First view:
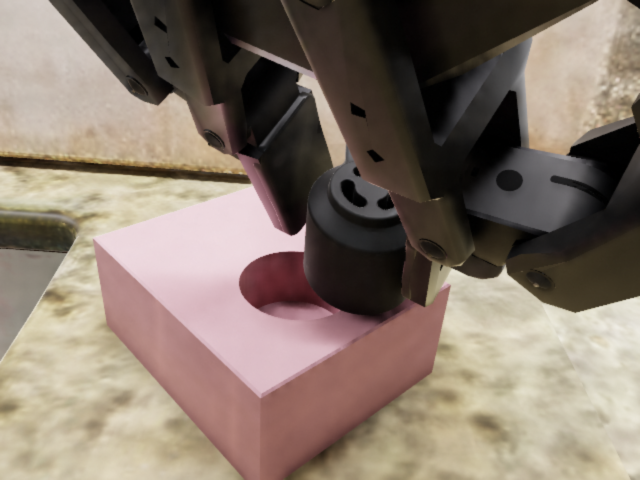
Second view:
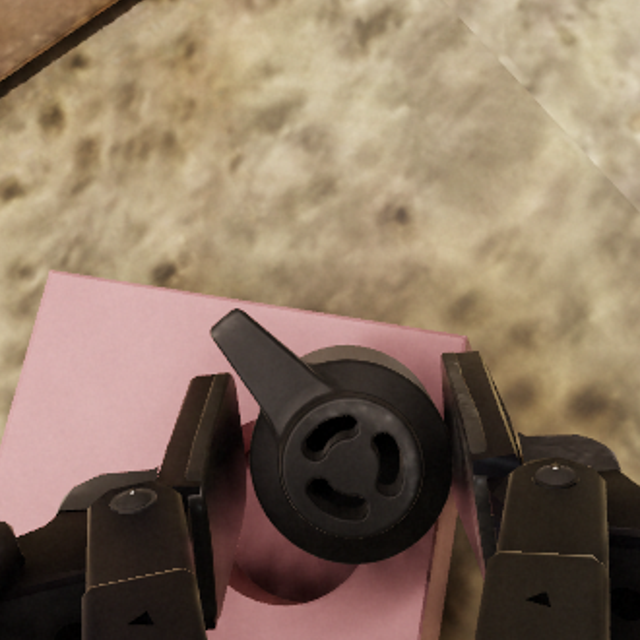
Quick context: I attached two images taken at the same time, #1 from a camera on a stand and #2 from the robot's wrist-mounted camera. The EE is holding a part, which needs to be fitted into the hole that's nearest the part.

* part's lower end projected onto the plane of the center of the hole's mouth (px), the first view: (357, 281)
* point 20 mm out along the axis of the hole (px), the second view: (254, 500)
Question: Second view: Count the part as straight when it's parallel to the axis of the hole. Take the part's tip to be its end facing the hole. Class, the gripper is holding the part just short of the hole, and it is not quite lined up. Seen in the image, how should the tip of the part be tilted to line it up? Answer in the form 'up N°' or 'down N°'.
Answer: down 14°
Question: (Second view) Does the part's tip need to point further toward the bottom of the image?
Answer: Yes
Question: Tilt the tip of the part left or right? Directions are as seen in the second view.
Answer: Right
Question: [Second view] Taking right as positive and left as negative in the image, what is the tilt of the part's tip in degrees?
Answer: -11°
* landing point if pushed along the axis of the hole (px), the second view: (353, 436)
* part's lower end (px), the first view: (358, 267)
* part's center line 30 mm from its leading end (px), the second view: (354, 463)
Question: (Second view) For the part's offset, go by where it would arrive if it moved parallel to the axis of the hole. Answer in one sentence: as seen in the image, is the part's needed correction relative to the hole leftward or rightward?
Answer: Its needed correction is leftward.
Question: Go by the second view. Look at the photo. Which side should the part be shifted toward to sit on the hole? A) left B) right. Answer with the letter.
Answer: A
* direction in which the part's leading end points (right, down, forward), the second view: [-0.01, 0.13, 0.99]
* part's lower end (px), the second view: (348, 434)
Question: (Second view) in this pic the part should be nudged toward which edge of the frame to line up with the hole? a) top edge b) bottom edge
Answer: b
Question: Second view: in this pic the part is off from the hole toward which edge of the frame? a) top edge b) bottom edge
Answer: a
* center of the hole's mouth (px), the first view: (297, 282)
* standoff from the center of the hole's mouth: 4.7 mm
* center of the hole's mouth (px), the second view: (283, 506)
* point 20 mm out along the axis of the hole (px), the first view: (300, 219)
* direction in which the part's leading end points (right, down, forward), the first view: [-0.07, 0.65, 0.76]
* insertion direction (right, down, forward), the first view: [-0.06, 0.85, 0.52]
